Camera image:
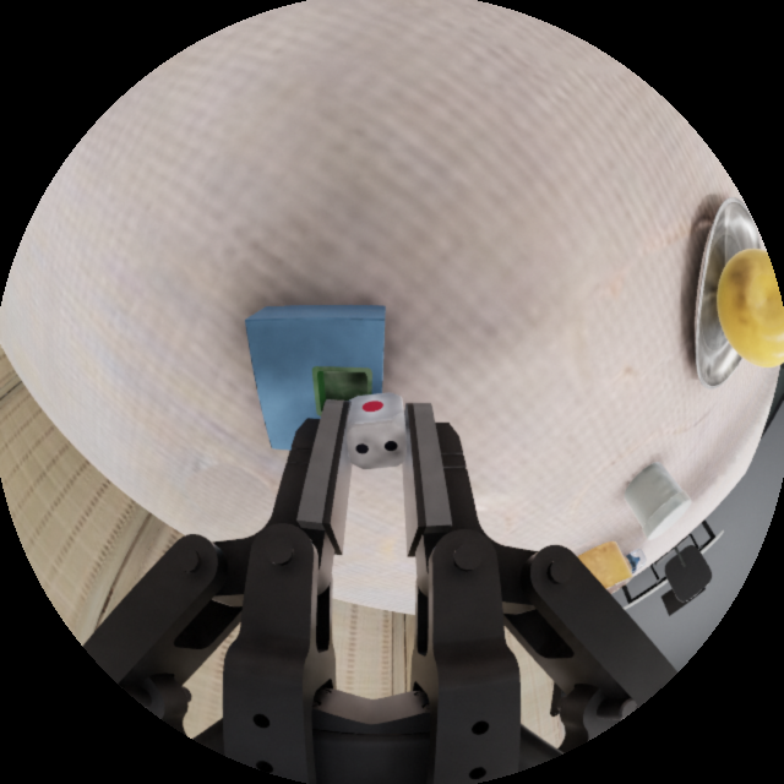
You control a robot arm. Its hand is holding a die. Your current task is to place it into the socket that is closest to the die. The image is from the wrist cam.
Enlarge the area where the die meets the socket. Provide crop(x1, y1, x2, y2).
crop(240, 300, 480, 540)
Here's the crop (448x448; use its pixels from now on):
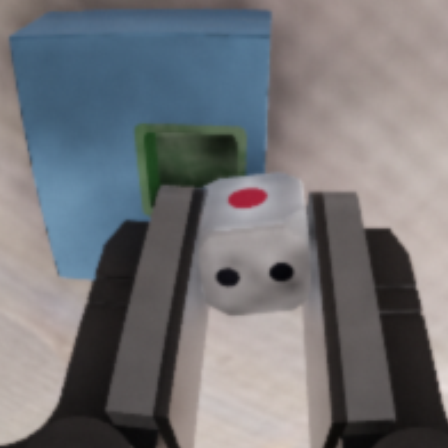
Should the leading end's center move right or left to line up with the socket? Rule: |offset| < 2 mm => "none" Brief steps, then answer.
Leading end at [256, 216], socket at [191, 174]
Gap along the axis ≈ 12.8 mm
Pushed straight in, it lands at [258, 176]
Its miss has a component of 66.7 px right
Scale that way ≈ 5.37 px/mm
Offset = 66.7 / 5.37 = 12.4 mm
Answer: left
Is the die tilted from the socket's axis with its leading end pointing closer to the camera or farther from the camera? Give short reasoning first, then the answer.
Leading end at [256, 216]
10 mm back along its center line: [255, 252]
If it were straight, that would be at [253, 255]
The difference has a component of 2.7 px closer to the camera
At about 5.2 px/mm, that's 2.7 / 5.2 = 0.5 mm
Its tail end leans asin(0.5 / 10) = 3° that way, so its leading end points farther from the camera
Answer: farther
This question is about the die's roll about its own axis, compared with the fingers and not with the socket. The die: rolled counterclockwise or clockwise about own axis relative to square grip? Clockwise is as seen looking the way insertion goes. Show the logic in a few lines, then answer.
Across its leading end, its midline runs from [207, 221] to [305, 211]
Square in the fingers, that would run from [206, 215] to [305, 217]
So it's rolled about 9° counterclockwise
Answer: counterclockwise
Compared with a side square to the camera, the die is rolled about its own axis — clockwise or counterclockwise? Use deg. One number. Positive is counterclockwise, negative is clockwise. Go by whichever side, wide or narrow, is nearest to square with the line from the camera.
9
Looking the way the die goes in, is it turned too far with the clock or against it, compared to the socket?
Against it
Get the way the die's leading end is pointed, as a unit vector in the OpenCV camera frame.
[-0.03, -0.46, 0.89]
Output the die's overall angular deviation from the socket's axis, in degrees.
3
